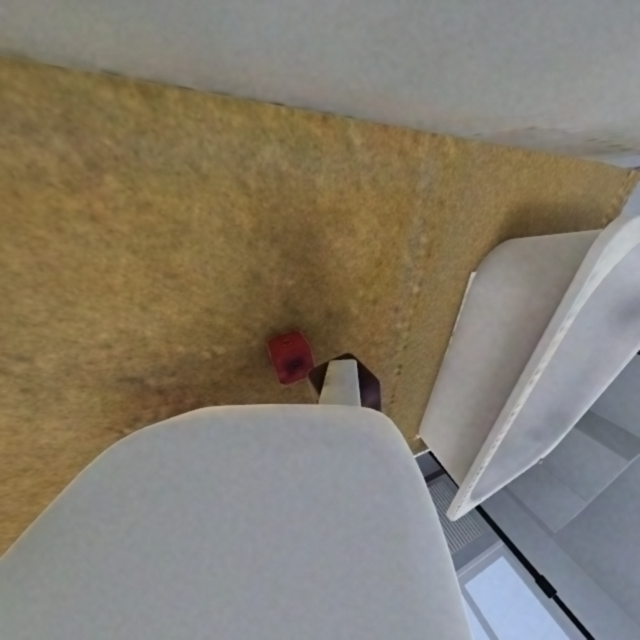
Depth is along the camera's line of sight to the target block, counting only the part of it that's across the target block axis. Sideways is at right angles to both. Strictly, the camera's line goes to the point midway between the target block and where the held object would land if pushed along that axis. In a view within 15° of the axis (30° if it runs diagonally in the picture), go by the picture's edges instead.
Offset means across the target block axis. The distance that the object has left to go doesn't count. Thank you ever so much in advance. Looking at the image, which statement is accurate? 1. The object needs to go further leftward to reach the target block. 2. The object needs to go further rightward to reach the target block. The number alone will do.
1

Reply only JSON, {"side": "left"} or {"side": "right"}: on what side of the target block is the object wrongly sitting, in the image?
{"side": "right"}

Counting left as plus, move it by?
20 mm

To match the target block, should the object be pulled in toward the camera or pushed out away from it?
Pushed out

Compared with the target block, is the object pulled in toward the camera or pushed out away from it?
Pulled in

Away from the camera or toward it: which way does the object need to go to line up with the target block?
away

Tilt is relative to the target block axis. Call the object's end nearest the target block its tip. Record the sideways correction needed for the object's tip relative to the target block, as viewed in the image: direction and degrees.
Right, 3°
